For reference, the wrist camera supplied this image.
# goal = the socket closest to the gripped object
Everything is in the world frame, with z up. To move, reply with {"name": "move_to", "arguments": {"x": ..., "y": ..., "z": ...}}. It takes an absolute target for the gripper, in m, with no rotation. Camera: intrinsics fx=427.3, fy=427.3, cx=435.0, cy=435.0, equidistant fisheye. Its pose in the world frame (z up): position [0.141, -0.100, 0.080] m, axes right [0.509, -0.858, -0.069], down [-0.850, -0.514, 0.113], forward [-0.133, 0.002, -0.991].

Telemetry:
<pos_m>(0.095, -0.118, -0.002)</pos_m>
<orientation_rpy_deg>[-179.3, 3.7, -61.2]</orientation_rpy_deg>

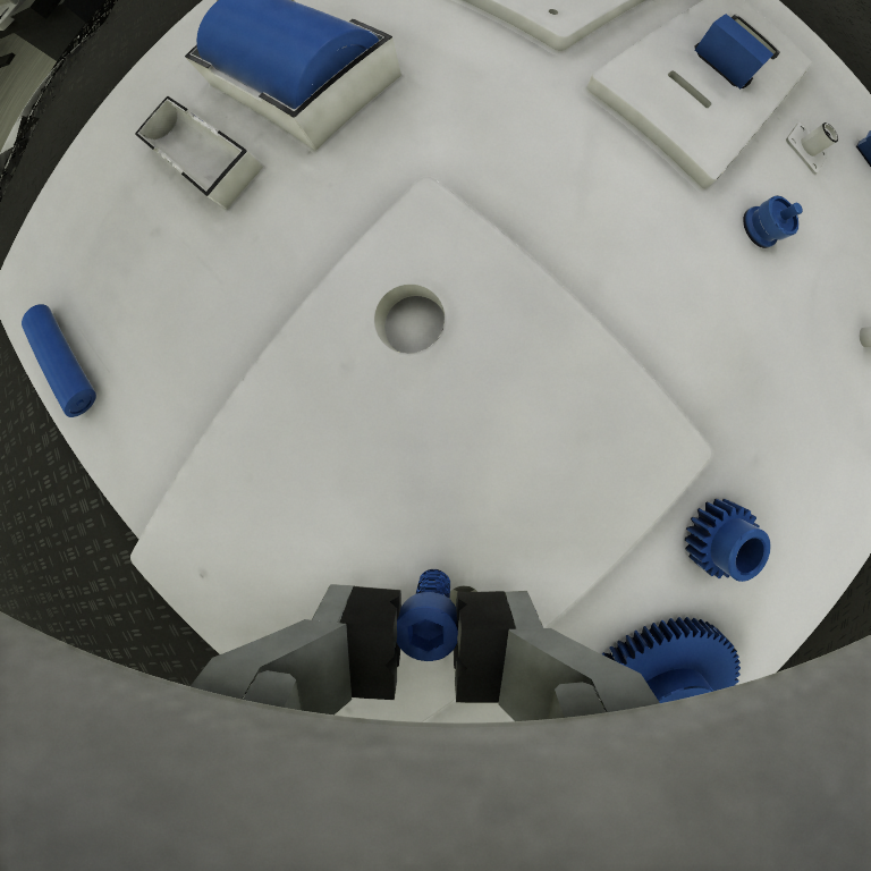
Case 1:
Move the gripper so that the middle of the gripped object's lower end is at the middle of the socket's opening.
{"name": "move_to", "arguments": {"x": 0.094, "y": -0.128, "z": -0.003}}
